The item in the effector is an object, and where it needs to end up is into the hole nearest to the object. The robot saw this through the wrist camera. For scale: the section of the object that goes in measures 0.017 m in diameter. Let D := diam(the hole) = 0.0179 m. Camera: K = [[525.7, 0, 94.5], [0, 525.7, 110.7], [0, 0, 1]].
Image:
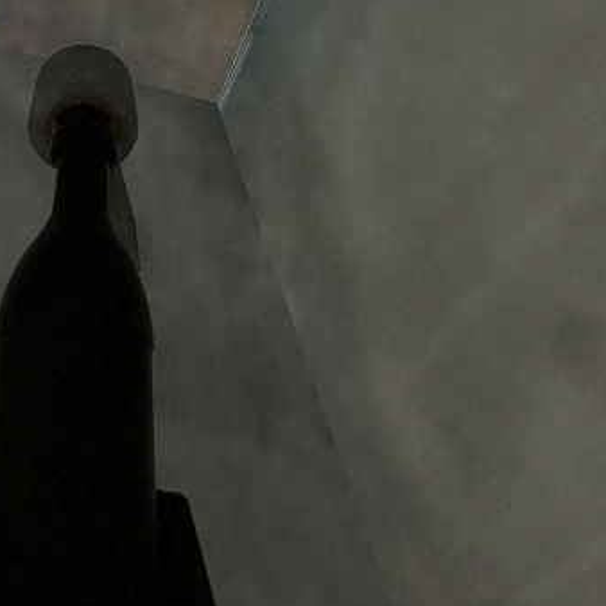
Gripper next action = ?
Tilt the object's tail end 23° to the near side, pivoting on its leading end. Move the object 6 mm to the far side. Then push it straight in.
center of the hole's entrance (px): (83, 130)
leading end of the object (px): (84, 139)
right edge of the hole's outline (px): (114, 131)
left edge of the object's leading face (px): (51, 137)
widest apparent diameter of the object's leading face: 66 px
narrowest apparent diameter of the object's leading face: 38 px
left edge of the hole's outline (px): (51, 130)
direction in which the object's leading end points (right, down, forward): [0.03, -0.78, 0.62]
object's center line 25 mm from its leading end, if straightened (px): (83, 200)
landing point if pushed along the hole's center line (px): (85, 110)
